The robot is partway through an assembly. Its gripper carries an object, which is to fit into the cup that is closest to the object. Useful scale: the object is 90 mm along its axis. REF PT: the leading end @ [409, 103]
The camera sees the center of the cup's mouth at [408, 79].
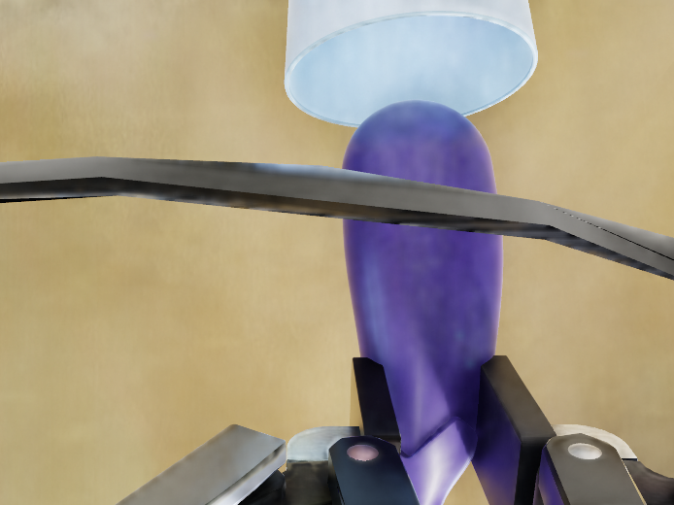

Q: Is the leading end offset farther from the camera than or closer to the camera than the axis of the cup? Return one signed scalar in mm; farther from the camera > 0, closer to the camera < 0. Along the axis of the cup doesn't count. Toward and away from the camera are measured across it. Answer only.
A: +7.0

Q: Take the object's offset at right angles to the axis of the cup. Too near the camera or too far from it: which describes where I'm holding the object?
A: Too far from it.

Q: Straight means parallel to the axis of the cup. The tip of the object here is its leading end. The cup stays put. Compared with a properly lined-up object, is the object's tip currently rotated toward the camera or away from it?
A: The tip is rotated 5° toward the camera.

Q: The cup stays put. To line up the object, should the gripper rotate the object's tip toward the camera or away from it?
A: Rotate the tip 5° away from the camera.

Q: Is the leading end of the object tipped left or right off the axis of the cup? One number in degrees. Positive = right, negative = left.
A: -1

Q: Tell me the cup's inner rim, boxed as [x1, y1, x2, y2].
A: [291, 17, 532, 127]

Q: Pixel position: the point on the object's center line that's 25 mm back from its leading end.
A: [417, 225]

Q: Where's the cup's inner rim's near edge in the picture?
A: [405, 17]

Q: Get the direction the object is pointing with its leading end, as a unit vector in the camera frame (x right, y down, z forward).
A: [-0.07, -1.00, 0.03]

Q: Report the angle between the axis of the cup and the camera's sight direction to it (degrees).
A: 65

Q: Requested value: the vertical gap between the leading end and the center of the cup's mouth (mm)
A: 1.8

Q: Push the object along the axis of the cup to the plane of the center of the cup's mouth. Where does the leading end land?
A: [408, 94]
